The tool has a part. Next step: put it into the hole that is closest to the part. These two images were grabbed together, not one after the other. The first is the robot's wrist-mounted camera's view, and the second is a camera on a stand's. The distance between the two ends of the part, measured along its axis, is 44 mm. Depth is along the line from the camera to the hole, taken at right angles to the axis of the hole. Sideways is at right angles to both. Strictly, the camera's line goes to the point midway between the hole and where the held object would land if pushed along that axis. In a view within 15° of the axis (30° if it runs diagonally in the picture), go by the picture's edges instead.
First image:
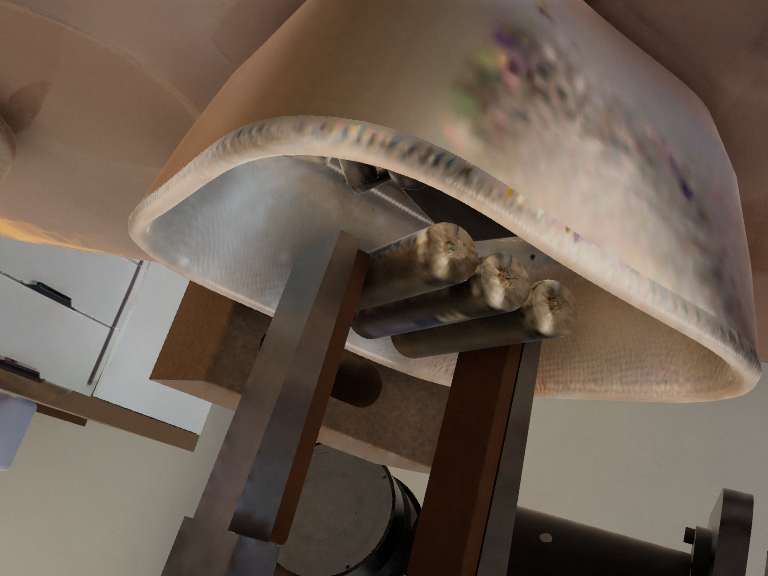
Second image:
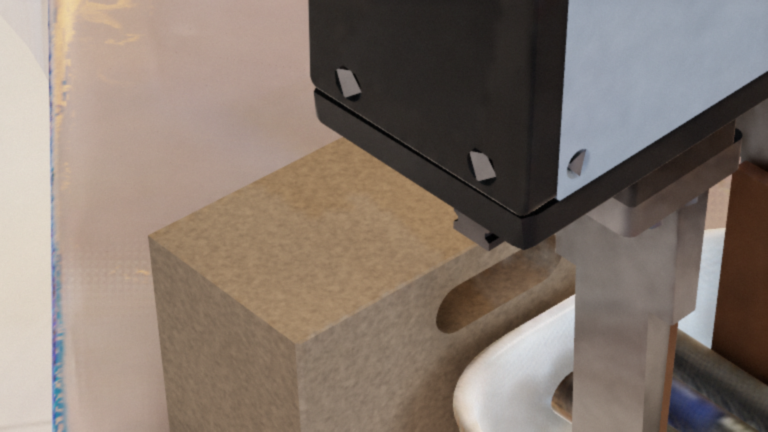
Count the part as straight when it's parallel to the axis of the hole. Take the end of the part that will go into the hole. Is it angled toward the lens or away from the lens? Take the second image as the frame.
Toward the lens

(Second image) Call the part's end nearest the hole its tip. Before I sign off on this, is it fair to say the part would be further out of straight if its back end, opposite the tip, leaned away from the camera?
Yes

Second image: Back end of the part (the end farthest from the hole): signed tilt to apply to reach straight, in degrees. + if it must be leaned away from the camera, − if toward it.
-4°

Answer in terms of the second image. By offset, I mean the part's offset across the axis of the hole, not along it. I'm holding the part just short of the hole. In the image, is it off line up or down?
down

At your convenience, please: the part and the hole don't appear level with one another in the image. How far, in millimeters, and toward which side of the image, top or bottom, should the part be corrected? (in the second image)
Toward the top, 1.6 mm

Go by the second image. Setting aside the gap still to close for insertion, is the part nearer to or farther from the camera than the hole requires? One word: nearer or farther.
farther
